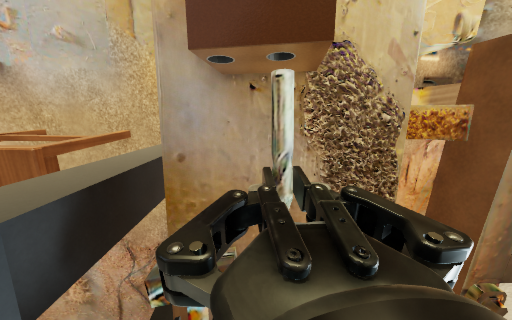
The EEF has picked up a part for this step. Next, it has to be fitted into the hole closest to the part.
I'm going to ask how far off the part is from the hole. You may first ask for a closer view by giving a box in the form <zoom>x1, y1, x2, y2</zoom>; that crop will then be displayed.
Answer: <zoom>200, 20, 340, 160</zoom>
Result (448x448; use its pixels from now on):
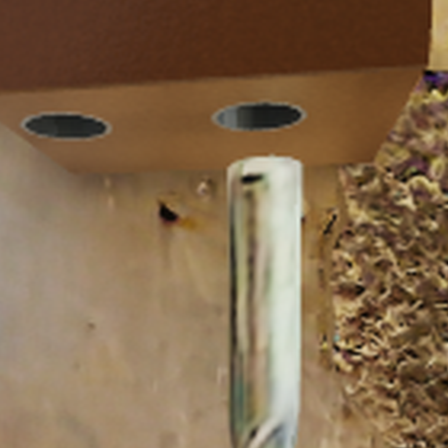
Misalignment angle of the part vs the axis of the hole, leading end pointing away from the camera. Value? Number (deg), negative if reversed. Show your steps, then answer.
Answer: If it were straight, the part would be seen about 78° from end-on
It's seen about 74° from end-on
Its back end leans 78 - 74 = 4° towards the camera, so its leading end points away from the camera
=> 4
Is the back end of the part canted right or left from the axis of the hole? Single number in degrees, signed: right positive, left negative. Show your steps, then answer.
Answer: Leading end at [264, 168]
50 mm back along its center line: [263, 375]
If it were straight, that would be at [260, 374]
The difference has a component of 2.8 px right
At about 3.95 px/mm, that's 2.8 / 3.95 = 0.7 mm
Its back end leans asin(0.7 / 50) = 1° that way, so its leading end points left
=> 1
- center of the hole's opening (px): [258, 117]
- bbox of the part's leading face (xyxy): [227, 156, 301, 179]
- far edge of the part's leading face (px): [264, 179]
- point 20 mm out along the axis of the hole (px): [256, 205]
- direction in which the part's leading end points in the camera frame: [-0.01, -0.99, -0.12]
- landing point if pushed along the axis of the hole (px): [265, 118]
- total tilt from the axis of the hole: 4 deg
